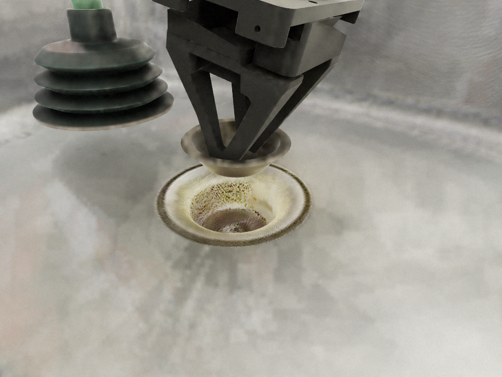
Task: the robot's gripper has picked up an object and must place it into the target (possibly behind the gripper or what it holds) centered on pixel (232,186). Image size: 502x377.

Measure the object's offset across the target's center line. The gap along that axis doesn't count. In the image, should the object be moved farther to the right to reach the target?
No
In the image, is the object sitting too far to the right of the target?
Yes
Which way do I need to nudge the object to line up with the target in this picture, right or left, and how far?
Left, 2.2 mm
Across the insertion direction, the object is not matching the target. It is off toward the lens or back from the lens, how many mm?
Back from the lens, 24.6 mm.
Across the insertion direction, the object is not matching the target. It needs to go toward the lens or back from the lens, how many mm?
Toward the lens, 24.6 mm.
